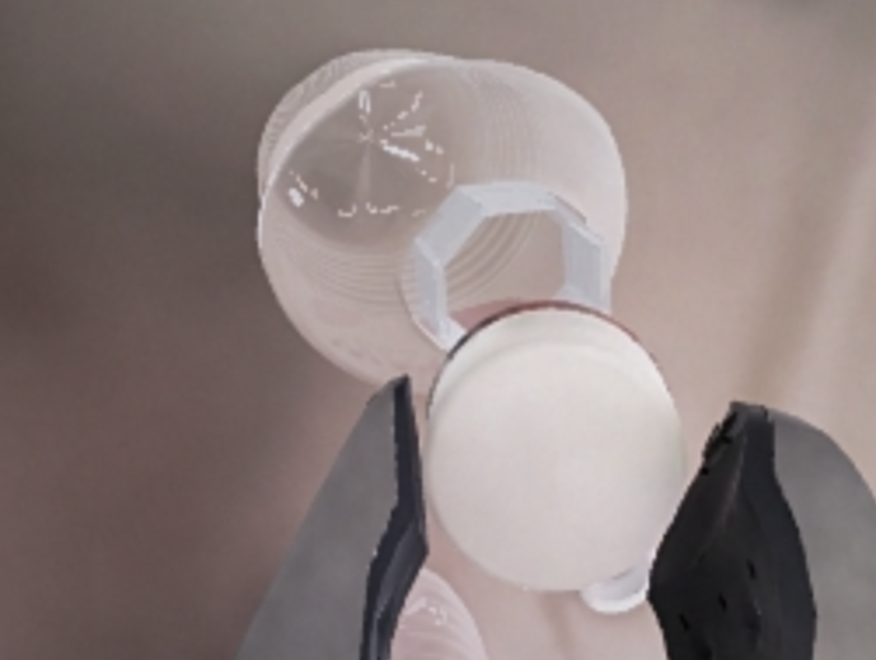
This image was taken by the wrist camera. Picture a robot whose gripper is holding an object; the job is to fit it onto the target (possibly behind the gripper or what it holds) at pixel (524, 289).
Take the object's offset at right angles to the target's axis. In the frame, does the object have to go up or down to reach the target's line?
It has to go up in the frame.
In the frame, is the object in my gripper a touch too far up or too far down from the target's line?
down
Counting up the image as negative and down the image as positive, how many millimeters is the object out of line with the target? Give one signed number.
+15.6 mm
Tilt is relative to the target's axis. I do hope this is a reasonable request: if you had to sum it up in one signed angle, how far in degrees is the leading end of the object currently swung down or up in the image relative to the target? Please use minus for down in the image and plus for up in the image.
-6°
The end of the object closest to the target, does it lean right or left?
It leans right.
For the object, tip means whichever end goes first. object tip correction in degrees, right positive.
-14
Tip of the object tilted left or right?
Right
